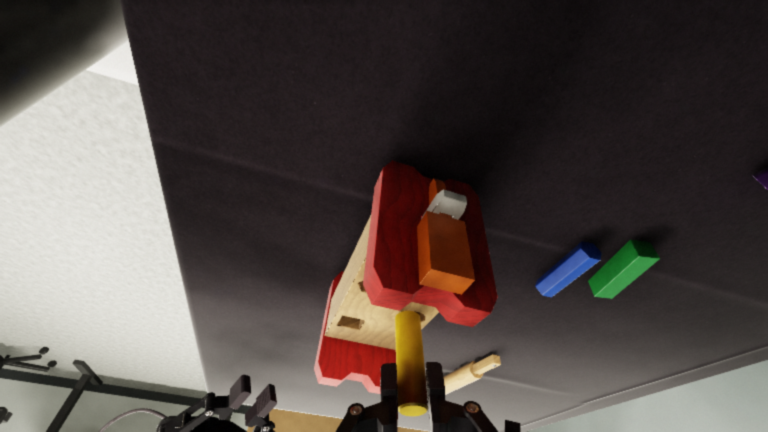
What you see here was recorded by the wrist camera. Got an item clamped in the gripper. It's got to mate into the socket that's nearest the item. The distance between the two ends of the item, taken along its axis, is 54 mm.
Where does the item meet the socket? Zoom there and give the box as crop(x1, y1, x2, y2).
crop(340, 260, 510, 430)
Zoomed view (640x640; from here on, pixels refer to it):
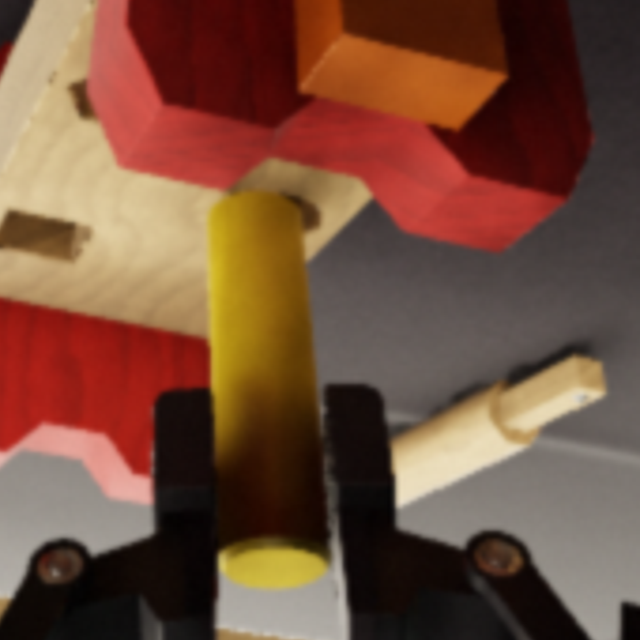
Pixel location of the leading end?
(254, 213)
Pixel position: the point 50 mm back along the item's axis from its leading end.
(273, 536)
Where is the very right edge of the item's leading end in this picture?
(301, 212)
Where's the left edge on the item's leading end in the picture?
(206, 215)
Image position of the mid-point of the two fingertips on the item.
(268, 444)
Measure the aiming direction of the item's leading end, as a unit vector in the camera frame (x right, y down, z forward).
[0.00, -0.64, 0.77]
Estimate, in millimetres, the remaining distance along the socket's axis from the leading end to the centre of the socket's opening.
1.5 mm
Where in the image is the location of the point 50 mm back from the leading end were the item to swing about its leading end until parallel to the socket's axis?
(249, 551)
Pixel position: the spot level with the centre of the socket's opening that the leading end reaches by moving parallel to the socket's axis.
(254, 205)
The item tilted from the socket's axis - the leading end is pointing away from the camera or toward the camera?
Away
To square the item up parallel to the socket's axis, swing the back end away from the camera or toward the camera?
Away
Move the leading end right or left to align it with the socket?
Right
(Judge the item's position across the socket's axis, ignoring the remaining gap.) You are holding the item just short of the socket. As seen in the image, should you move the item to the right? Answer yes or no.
Yes
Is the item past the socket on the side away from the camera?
No
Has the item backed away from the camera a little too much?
No
